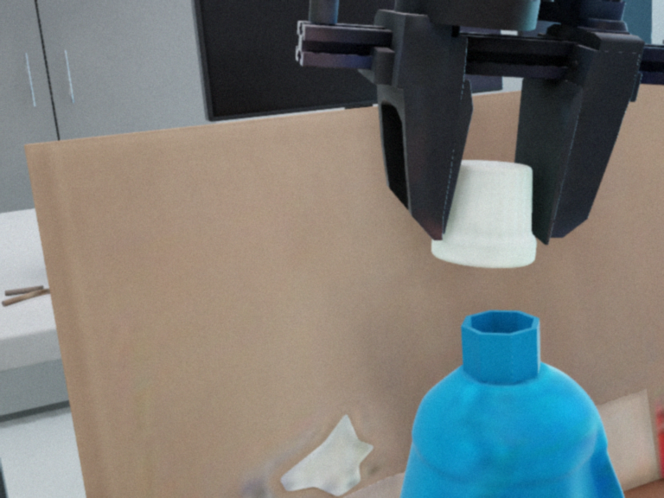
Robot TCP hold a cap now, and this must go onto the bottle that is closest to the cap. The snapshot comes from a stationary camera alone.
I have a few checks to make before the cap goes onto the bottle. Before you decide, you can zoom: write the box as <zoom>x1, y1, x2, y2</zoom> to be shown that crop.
<zoom>330, 130, 570, 370</zoom>
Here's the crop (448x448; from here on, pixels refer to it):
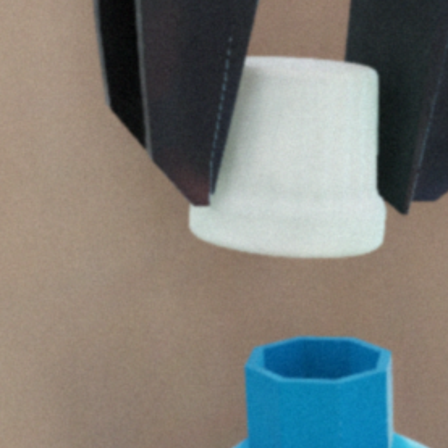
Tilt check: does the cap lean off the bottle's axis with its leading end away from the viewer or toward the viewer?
toward
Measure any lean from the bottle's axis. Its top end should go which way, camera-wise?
Toward the camera.
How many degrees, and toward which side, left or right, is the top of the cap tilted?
7 degrees, right
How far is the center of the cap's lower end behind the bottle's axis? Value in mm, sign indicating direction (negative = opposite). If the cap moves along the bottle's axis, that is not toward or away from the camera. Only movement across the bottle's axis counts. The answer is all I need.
-2.4
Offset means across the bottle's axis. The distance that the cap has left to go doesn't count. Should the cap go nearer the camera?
No
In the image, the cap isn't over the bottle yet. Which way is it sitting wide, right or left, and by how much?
Left, 3.9 mm
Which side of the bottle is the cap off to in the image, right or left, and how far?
Left, 3.9 mm
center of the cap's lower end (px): x=284, y=238
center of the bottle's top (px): x=318, y=358
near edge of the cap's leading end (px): x=284, y=259
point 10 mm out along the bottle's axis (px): x=315, y=290
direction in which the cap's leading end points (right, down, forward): [-0.04, 0.98, 0.21]
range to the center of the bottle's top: 20.6 cm
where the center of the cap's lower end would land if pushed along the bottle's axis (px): x=289, y=364
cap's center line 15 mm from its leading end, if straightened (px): x=279, y=129
